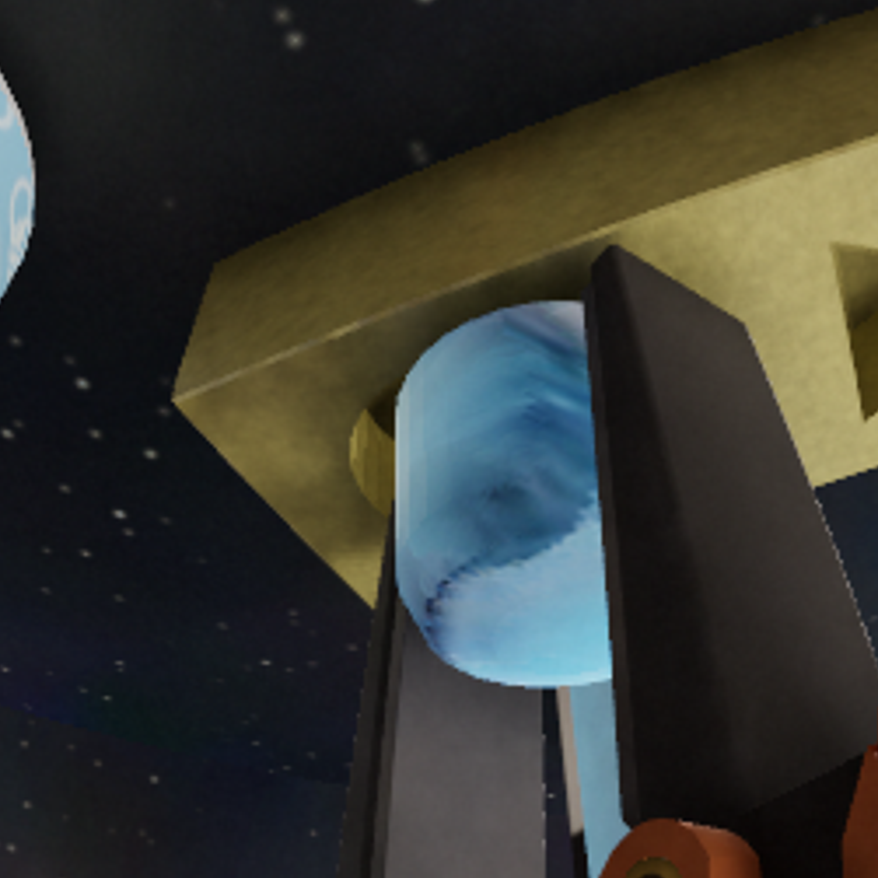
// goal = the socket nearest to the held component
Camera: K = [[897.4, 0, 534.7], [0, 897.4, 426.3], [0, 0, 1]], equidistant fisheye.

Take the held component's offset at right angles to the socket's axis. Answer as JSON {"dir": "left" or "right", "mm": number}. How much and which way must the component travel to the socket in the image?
{"dir": "left", "mm": 7.5}
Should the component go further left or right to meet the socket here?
left
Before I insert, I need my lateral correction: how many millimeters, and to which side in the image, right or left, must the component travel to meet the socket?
7.5 mm, left
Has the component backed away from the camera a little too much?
No
